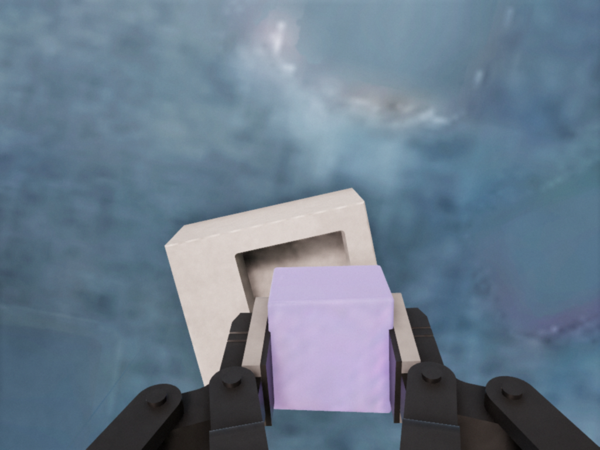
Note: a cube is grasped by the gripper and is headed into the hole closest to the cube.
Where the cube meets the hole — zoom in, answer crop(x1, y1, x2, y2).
crop(200, 170, 480, 450)
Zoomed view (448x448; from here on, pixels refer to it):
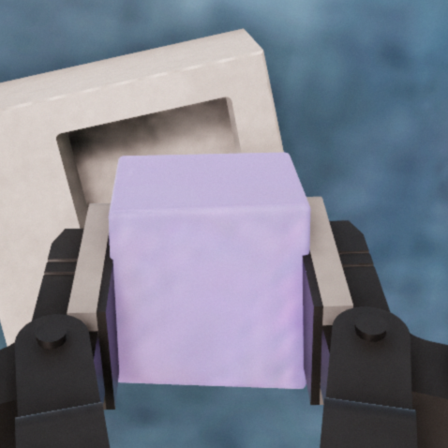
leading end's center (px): (205, 229)
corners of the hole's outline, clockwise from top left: (55, 134), (230, 95), (263, 254), (95, 291)
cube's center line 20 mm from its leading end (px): (206, 265)
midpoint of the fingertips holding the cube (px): (206, 253)
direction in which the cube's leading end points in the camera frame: [0.04, -0.20, 0.98]
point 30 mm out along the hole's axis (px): (164, 242)
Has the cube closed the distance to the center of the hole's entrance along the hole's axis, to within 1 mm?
no
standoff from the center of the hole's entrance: 17.3 mm
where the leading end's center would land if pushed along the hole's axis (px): (200, 204)
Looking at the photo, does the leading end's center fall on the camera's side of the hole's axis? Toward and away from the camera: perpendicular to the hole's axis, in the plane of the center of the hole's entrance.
no
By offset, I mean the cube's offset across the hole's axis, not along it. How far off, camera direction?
3.4 mm too far from the camera.
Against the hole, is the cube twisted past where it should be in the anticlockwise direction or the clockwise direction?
clockwise
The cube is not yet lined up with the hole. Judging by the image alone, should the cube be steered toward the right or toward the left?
Toward the left
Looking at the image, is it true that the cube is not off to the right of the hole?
No
